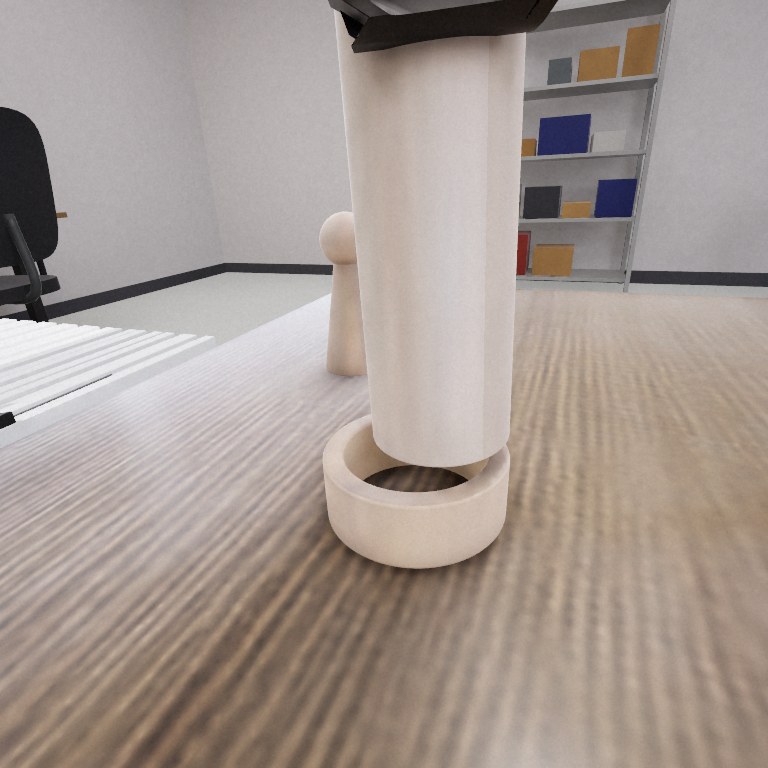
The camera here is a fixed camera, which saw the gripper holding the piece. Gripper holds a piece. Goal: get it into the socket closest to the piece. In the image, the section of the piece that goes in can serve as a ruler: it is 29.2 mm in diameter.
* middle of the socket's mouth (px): (414, 447)
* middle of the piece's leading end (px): (440, 430)
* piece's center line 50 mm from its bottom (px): (432, 180)
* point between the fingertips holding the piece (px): (438, 51)
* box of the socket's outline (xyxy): [343, 414, 488, 490]
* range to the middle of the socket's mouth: 10.3 cm
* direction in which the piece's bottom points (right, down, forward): [0.07, 0.92, 0.40]
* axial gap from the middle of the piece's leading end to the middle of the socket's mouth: 3.7 mm
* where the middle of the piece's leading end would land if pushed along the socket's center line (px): (439, 445)
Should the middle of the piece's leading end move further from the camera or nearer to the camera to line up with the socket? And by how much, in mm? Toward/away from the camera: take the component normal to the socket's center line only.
nearer, 1.0 mm
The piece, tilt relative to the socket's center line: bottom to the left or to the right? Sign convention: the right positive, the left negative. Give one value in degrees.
2
